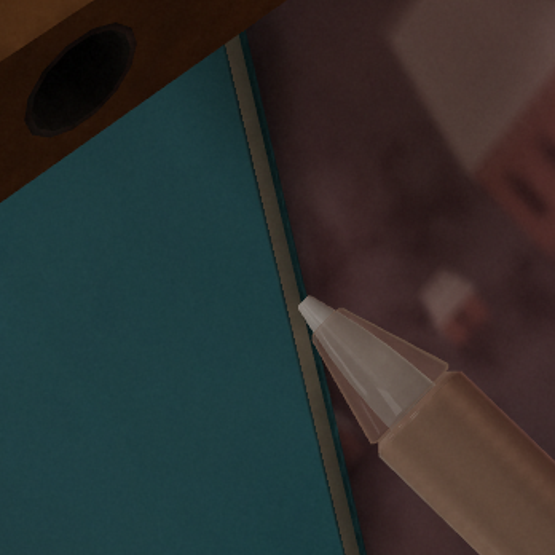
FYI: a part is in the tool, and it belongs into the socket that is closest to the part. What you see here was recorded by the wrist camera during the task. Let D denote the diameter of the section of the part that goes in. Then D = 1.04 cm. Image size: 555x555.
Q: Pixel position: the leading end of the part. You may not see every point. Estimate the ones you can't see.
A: (303, 301)

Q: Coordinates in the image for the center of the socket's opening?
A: (81, 81)

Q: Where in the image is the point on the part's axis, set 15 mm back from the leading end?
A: (426, 419)

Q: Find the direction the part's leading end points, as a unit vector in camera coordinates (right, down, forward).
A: [-0.72, -0.69, 0.08]

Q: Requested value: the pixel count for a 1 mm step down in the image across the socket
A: 11.0

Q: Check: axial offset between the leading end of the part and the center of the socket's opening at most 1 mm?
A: No

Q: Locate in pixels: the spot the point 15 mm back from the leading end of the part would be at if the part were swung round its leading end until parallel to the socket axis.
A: (424, 418)

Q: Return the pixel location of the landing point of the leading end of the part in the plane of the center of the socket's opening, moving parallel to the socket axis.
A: (90, 93)

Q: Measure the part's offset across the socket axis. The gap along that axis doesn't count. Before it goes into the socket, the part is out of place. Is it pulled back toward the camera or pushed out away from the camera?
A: Pushed out

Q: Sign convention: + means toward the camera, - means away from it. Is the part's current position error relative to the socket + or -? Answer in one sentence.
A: The error is -.

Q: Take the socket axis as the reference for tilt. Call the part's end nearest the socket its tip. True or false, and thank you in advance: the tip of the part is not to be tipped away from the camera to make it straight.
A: False
